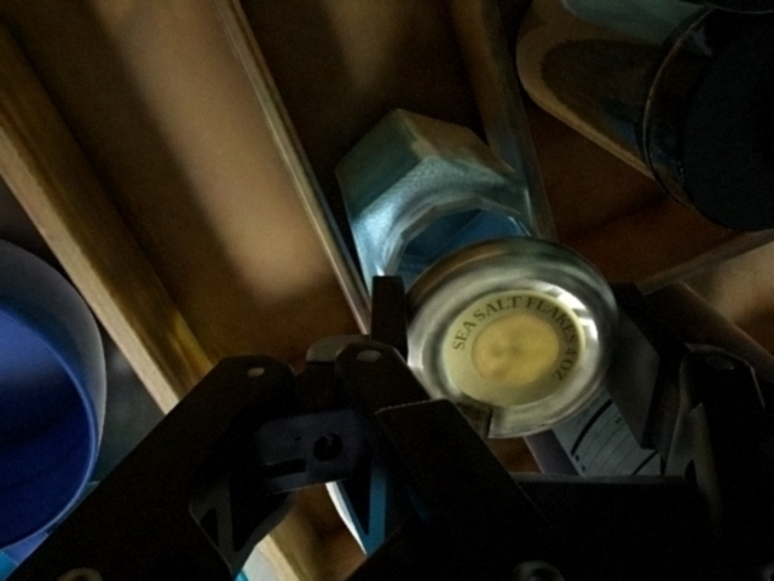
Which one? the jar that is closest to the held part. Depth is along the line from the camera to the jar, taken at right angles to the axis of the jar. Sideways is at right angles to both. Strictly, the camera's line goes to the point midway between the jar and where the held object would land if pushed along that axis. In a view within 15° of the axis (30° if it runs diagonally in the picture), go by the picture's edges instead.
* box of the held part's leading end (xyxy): [392, 234, 616, 422]
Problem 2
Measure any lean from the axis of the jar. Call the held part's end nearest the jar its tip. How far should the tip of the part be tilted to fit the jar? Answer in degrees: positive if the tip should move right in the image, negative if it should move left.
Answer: -9°
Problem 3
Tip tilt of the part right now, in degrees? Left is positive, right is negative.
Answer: -9°
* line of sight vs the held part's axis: 35°
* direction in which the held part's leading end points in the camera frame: [-0.02, -0.50, 0.87]
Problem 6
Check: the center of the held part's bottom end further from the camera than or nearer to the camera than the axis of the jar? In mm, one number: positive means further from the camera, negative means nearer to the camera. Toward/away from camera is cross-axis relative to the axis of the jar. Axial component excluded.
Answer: +0.3
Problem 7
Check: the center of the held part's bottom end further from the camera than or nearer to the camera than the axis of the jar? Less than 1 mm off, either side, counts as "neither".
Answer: neither
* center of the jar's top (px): (468, 281)
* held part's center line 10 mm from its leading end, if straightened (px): (519, 360)
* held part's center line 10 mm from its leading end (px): (512, 362)
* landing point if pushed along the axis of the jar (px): (470, 281)
